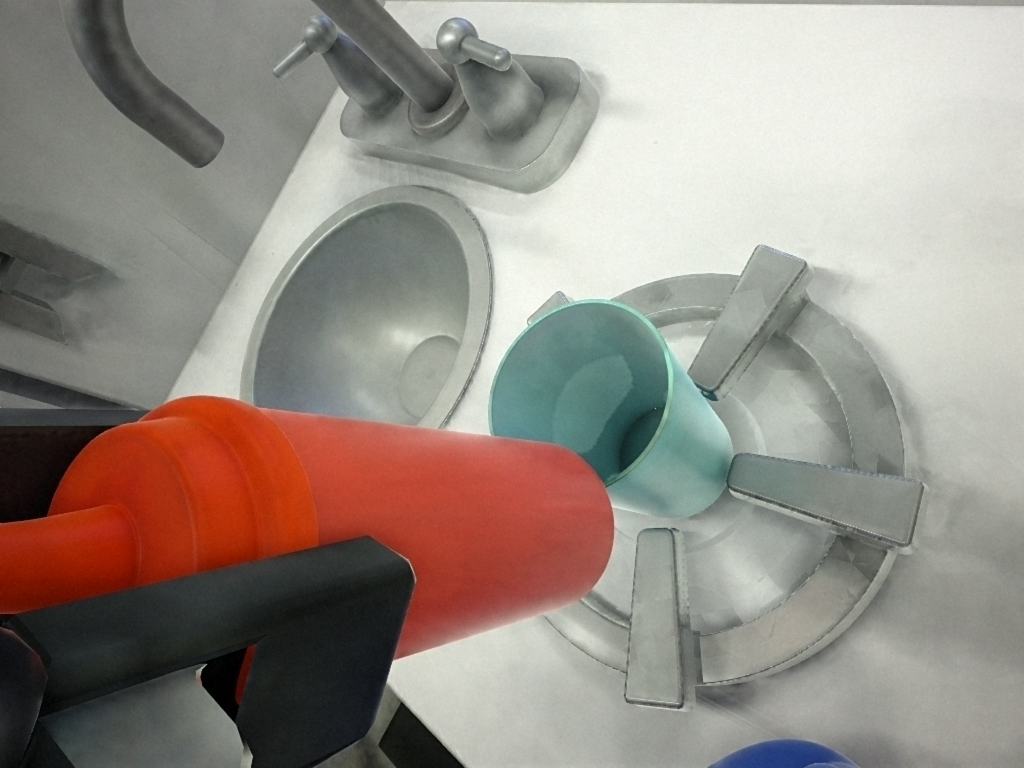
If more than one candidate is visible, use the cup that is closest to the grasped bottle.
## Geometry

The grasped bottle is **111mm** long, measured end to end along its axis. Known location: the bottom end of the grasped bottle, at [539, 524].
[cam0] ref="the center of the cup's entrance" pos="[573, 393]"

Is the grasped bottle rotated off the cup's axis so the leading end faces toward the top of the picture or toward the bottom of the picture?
Up
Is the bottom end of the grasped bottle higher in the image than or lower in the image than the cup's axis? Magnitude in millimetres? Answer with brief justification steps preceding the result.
Leading end at [539, 524], cup at [573, 393]
Gap along the axis ≈ 9.5 mm
Pushed straight in, it lands at [560, 531]
Its miss has a component of 129.4 px toward the bottom of the picture
Scale that way ≈ 4.35 px/mm
Offset = 129.4 / 4.35 = 29.7 mm
=> Lower, 29.7 mm
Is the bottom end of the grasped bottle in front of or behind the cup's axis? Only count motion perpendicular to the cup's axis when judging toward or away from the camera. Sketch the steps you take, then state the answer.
Leading end at [539, 524], cup at [573, 393]
Gap along the axis ≈ 9.5 mm
Pushed straight in, it lands at [560, 531]
Its miss has a component of 47.8 px toward the viewer
Scale that way ≈ 3.72 px/mm
Offset = 47.8 / 3.72 = 12.8 mm
=> In front
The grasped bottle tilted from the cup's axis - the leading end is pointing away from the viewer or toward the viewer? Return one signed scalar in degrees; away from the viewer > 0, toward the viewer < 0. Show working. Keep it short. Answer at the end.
Leading end at [539, 524]
50 mm back along its center line: [387, 537]
If it were straight, that would be at [377, 473]
The difference has a component of 32.9 px toward the viewer
At about 4.77 px/mm, that's 32.9 / 4.77 = 6.9 mm
Its tail end leans asin(6.9 / 50) = 8° that way, so its leading end points away from the viewer
=> 8
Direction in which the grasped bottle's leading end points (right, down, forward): [0.49, 0.14, 0.86]
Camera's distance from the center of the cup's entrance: 16.6 cm
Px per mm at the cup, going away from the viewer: 3.5
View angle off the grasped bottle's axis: 27 degrees
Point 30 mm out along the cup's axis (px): [504, 348]
